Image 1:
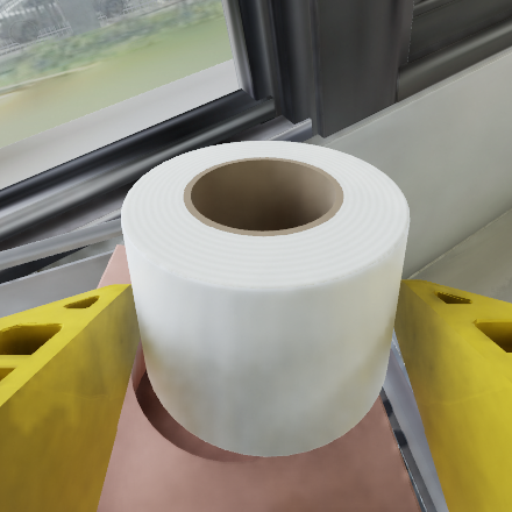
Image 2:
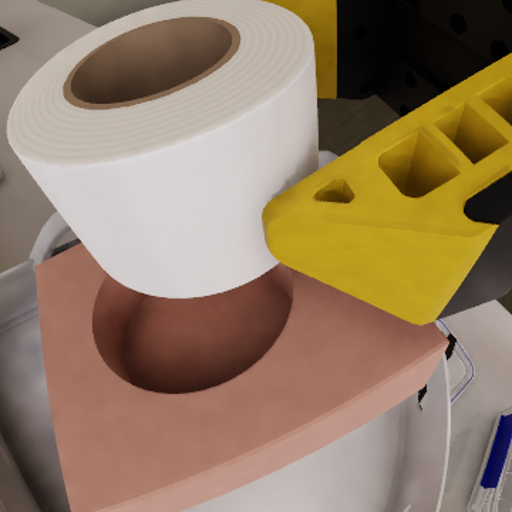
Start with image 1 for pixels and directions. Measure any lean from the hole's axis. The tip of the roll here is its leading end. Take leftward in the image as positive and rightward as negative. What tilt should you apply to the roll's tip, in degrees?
7.1°

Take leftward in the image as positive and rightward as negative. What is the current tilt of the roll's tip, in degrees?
-7.1°

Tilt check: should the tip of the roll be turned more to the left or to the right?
left

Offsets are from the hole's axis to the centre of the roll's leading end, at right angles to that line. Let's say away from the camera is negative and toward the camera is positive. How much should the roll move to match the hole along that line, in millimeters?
-13 mm

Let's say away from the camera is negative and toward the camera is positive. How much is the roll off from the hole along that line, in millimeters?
+13 mm

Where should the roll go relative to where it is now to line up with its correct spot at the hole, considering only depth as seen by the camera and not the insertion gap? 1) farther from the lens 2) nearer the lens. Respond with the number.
1

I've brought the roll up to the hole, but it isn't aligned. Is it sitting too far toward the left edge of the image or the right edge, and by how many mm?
The right edge, 9 mm

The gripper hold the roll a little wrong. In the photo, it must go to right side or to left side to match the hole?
Left side

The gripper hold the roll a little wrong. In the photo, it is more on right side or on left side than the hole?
Right side
